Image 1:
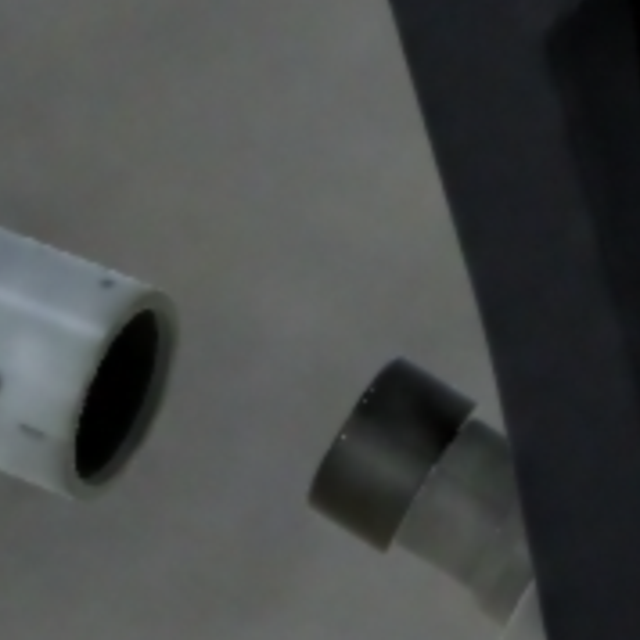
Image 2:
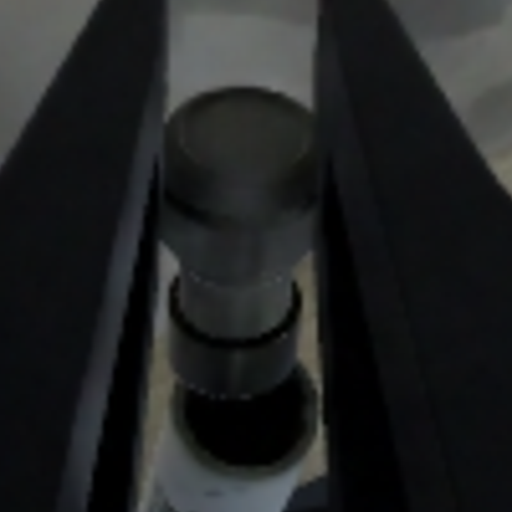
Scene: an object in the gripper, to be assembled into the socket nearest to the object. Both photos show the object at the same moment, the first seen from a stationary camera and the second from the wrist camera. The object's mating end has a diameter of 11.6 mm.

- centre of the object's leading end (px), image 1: [350, 428]
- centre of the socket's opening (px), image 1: [124, 397]
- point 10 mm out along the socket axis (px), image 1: [260, 451]
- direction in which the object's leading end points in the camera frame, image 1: [-0.85, -0.51, 0.09]
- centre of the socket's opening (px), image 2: [246, 404]
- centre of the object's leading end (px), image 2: [231, 349]
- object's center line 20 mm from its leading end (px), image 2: [241, 175]
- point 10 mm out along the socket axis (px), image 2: [264, 355]
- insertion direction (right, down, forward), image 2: [-0.22, 0.68, 0.70]
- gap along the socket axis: 14.3 mm
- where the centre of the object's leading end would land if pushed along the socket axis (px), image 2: [208, 421]
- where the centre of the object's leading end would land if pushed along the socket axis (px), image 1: [156, 352]

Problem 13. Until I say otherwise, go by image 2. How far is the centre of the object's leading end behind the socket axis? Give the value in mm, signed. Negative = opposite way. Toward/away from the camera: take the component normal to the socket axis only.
-2.8

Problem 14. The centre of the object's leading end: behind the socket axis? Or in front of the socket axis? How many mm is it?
in front, 2.8 mm

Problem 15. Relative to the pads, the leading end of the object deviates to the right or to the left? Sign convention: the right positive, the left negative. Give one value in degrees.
-1

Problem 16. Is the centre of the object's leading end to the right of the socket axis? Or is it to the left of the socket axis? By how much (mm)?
left, 3.0 mm

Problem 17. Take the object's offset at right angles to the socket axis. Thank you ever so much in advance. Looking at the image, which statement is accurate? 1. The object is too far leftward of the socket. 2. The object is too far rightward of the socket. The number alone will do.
1

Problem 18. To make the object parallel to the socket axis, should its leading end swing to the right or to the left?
left

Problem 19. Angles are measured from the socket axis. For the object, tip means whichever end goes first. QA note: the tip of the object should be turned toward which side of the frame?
Left

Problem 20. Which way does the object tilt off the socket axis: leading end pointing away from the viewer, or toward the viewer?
toward

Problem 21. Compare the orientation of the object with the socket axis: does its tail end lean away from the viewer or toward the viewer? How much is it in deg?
away, 13 degrees

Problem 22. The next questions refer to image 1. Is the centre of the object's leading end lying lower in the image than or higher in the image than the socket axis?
higher
